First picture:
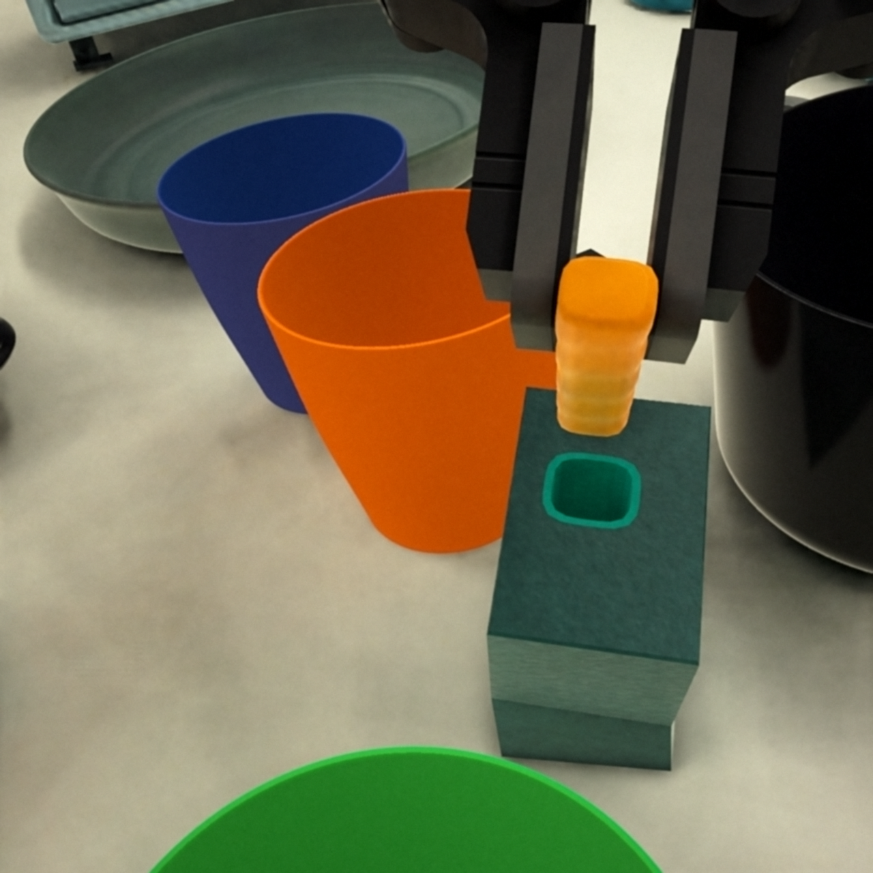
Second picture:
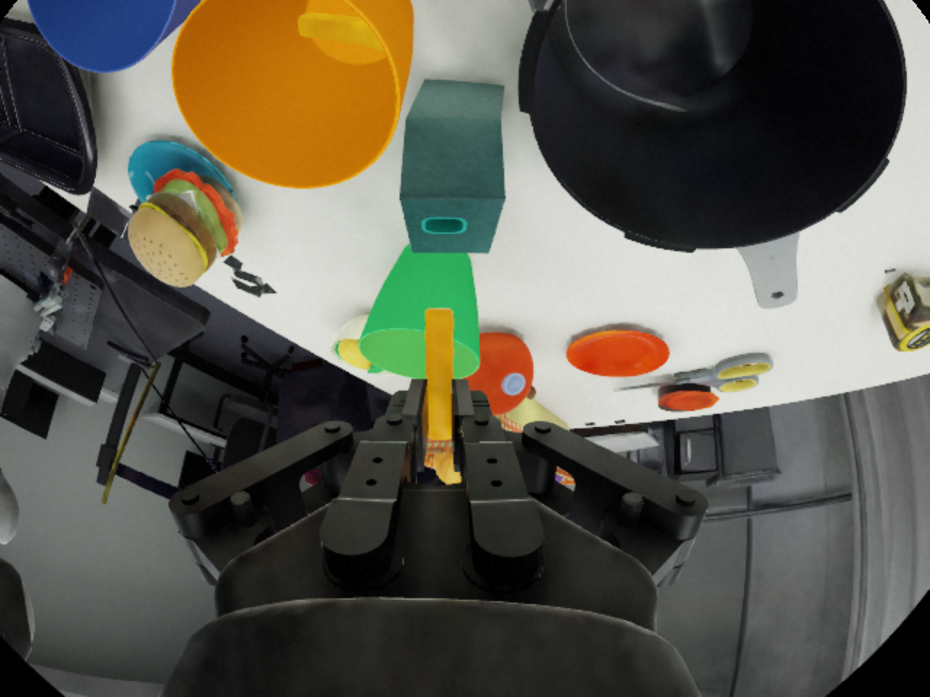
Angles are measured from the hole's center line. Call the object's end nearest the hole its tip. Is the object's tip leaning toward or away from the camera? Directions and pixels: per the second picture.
It's leaning toward the camera.
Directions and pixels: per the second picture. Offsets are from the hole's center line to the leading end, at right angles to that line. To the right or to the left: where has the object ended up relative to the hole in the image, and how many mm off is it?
To the left, 1.6 mm
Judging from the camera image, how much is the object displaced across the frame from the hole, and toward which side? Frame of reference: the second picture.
1.6 mm toward the left
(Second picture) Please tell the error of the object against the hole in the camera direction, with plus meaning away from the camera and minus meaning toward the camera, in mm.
+4.0 mm
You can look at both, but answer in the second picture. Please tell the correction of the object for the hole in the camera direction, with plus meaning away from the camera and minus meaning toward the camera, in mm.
-4.0 mm
